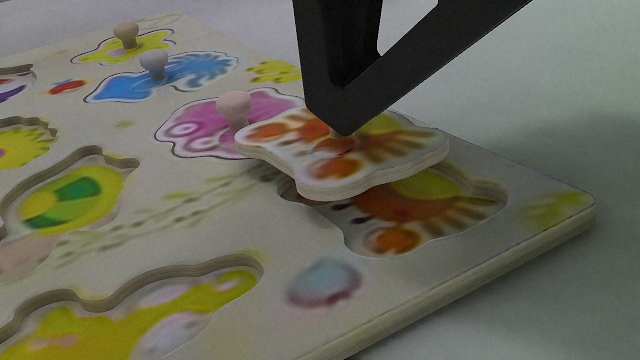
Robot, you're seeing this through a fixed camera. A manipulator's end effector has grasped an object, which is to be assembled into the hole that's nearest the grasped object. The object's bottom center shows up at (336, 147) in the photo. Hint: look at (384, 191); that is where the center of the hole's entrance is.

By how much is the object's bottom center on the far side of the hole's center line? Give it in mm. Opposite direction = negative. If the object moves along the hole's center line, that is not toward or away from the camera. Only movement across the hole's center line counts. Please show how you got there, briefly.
Bottom at (336, 147), hole at (384, 191)
Gap along the axis ≈ 7.8 mm
Pushed straight in, it lands at (340, 172)
Its miss has a component of 24.7 px farther from the camera
Scale that way ≈ 1.66 px/mm
Offset = 24.7 / 1.66 = 14.9 mm
Final answer: 14.9
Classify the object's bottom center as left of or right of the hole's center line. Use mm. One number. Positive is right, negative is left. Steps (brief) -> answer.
Bottom at (336, 147), hole at (384, 191)
Gap along the axis ≈ 7.8 mm
Pushed straight in, it lands at (340, 172)
Its miss has a component of 40.9 px left
Scale that way ≈ 3.68 px/mm
Offset = 40.9 / 3.68 = 11.1 mm
Final answer: -11.1
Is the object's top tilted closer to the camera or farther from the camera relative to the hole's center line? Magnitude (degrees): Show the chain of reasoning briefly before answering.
If it were straight, the object would be seen about 66° from end-on
It's seen about 67° from end-on
Its top leans 67 - 66 = 1° farther from the camera, so its bottom points closer to the camera
Final answer: 1° farther
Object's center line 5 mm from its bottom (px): (334, 131)
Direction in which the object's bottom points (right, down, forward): [0.15, 0.89, 0.43]
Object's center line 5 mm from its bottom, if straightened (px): (334, 131)
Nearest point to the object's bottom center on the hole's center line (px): (381, 164)
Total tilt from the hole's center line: 1°
